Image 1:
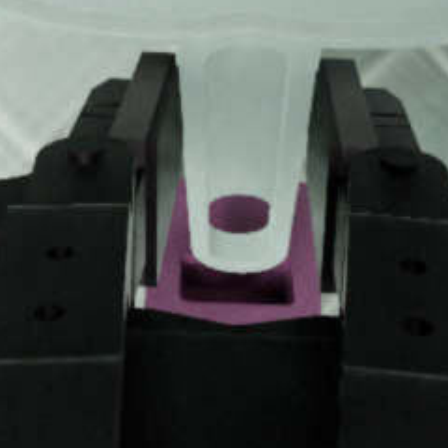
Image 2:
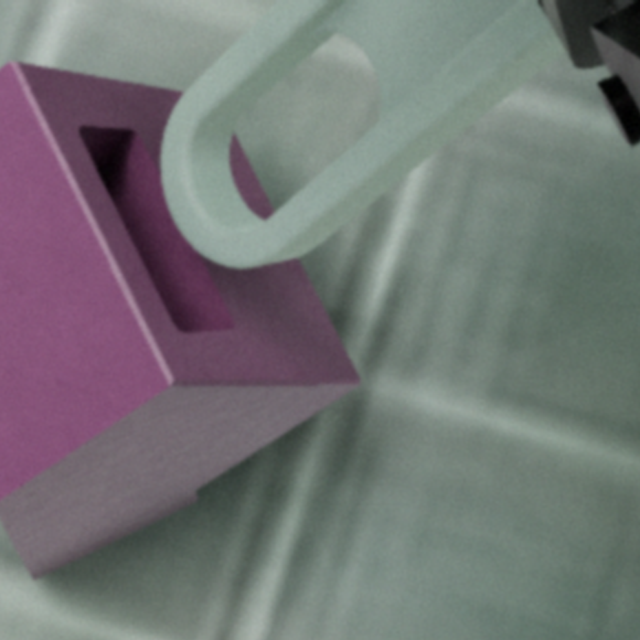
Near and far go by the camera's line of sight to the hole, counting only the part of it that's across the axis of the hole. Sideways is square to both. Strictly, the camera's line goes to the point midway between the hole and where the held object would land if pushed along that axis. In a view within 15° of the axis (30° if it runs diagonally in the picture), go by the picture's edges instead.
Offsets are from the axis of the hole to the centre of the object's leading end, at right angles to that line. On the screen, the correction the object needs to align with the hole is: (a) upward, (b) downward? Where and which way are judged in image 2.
(a) upward
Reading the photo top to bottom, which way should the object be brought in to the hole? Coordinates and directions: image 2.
Toward the top
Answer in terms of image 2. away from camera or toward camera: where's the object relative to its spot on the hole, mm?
away from camera, 3.6 mm
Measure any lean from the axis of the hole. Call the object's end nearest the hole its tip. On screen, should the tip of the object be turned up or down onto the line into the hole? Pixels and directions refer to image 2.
up
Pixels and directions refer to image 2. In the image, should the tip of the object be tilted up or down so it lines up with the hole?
up
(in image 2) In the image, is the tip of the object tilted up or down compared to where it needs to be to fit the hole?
down
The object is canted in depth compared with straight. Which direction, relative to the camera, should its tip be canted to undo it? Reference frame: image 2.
Toward the camera
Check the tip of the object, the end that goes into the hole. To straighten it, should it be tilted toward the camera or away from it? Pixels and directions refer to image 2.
Toward the camera
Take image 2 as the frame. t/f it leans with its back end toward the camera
true
